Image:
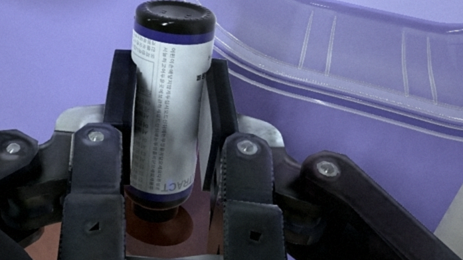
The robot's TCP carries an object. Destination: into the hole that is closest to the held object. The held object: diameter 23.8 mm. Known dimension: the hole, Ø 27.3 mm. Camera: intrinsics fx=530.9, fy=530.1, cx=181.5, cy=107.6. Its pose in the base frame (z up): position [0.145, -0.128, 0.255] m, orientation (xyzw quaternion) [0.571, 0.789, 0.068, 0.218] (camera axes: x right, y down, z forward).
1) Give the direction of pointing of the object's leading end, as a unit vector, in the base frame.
[0.99, 0.14, -0.04]
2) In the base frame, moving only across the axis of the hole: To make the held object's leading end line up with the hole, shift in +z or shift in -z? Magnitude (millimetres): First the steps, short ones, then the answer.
Move right ≈ 1.0 mm, along [0.00, 0.99, -0.15]
Move away from the camera ≈ -2.3 mm, along [0.00, -0.15, -0.99]
z: 1.0 × -0.15 + -2.3 × -0.99 = 2.1 mm
So: +z, 2.1 mm
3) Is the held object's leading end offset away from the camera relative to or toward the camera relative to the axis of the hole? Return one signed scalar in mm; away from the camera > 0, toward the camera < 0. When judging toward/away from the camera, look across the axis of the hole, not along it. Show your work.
Leading end at x=154, y=207, hole at x=154, y=218
Gap along the axis ≈ 2.4 mm
Pushed straight in, it lands at x=153, y=213
Its miss has a component of 4.2 px away from the camera
Scale that way ≈ 1.78 px/mm
Offset = 4.2 / 1.78 = 2.4 mm
So: +2.4
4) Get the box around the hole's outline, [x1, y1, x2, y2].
[115, 193, 193, 246]
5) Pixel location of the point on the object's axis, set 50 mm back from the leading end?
x=169, y=73
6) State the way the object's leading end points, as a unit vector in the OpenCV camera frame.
[-0.11, 0.89, 0.43]
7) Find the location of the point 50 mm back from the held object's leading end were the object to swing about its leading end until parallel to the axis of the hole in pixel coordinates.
x=192, y=77
